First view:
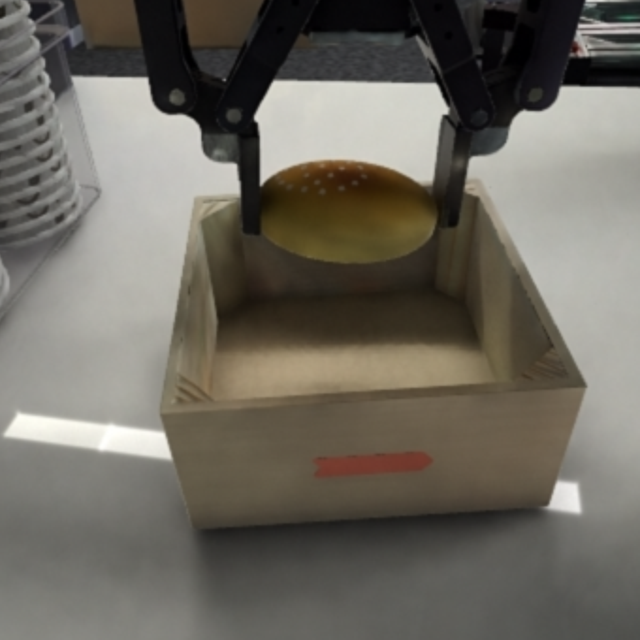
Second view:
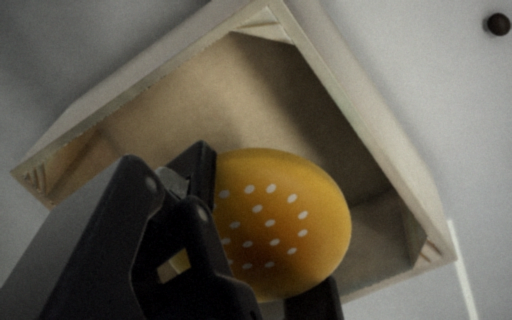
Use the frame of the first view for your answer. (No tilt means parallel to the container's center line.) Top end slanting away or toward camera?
away

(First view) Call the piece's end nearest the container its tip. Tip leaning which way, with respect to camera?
Toward the camera.

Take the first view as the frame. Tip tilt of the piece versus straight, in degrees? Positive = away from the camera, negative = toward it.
-6°

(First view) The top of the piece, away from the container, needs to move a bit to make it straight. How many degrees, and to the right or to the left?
4° to the left

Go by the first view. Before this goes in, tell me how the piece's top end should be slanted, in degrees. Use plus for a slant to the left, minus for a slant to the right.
+4°

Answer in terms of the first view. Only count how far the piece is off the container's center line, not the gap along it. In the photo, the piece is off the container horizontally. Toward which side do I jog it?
The right side

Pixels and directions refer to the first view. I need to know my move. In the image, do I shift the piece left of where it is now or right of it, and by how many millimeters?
Right of it, 2.2 mm

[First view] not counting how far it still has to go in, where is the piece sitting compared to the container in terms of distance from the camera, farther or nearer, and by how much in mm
farther, 14.9 mm

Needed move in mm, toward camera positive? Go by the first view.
14.9 mm
